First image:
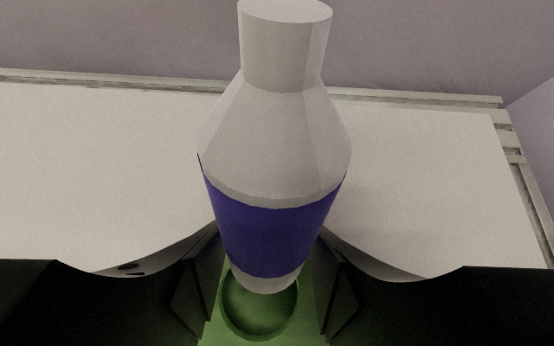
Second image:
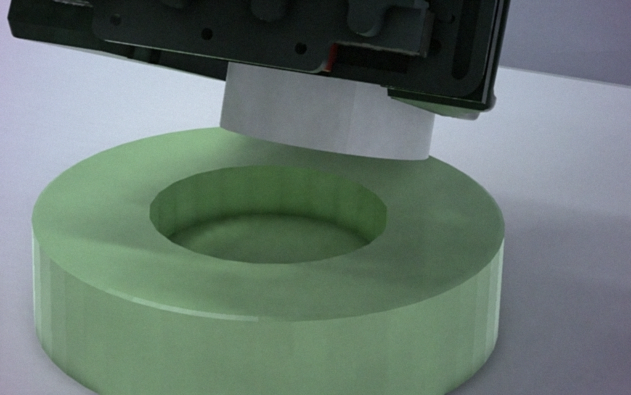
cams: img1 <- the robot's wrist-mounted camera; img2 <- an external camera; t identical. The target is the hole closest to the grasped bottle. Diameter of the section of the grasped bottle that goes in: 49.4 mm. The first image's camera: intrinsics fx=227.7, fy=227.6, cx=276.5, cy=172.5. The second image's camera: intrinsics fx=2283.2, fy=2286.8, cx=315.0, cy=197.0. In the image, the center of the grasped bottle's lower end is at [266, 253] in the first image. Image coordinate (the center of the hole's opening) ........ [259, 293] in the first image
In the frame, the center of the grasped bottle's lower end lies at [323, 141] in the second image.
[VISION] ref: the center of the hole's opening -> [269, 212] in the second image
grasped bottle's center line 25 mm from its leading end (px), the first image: [267, 238]
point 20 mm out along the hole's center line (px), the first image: [258, 297]
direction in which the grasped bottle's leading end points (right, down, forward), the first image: [-0.06, 0.64, 0.77]
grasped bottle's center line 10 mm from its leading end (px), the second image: [330, 99]
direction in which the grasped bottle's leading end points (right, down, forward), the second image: [-0.15, 0.98, 0.11]
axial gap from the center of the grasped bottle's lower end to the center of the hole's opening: 8.8 mm
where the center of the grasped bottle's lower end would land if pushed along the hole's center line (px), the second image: [322, 175]
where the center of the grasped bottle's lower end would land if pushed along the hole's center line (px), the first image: [266, 254]

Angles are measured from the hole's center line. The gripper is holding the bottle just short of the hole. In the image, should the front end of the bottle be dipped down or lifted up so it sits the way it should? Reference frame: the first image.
up

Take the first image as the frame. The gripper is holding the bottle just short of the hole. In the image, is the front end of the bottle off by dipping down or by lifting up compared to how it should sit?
down

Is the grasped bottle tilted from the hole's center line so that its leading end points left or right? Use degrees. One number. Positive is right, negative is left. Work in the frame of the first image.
-1

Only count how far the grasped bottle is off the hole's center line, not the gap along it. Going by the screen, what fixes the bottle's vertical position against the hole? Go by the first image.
Bring it lower

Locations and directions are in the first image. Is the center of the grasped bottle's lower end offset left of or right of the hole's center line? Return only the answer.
right

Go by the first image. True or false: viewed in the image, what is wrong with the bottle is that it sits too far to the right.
True

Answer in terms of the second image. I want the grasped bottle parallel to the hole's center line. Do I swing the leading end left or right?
right

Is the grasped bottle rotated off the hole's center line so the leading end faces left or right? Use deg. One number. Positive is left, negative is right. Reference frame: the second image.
7

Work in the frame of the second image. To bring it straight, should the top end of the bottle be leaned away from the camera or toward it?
Lean it 17 degrees toward the camera.

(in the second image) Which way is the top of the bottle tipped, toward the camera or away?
away
